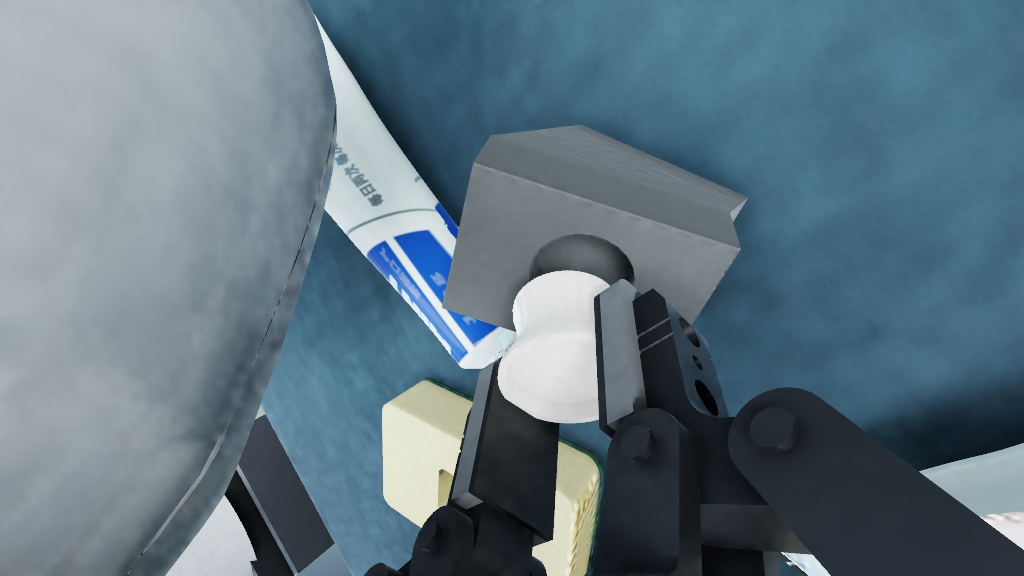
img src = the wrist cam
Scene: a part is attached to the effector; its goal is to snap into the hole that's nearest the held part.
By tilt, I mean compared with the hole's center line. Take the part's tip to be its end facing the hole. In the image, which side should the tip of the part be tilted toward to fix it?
Right

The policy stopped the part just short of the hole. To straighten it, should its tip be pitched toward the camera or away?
Its tip should be pitched away from the camera.

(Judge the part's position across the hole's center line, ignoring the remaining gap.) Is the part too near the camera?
Yes

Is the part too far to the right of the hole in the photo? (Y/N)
N

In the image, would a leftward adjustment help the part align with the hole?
No
